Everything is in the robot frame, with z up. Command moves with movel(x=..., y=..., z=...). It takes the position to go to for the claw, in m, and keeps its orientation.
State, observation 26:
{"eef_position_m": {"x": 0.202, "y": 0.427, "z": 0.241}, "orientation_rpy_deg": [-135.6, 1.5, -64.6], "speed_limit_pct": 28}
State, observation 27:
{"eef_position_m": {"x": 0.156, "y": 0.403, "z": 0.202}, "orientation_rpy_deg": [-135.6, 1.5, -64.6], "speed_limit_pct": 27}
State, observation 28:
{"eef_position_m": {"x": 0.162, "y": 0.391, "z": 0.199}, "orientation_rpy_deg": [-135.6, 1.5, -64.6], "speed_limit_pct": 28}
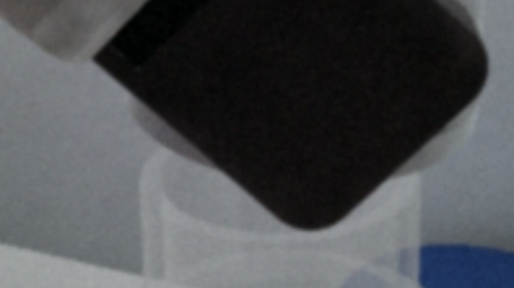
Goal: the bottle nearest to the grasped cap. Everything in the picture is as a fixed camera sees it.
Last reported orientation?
[-135.6, 1.5, -64.6]
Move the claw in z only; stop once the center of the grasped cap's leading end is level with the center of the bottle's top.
movel(x=0.162, y=0.391, z=0.195)
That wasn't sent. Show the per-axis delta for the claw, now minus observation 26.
{"x": -0.040, "y": -0.036, "z": -0.042}
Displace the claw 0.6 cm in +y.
movel(x=0.162, y=0.397, z=0.199)
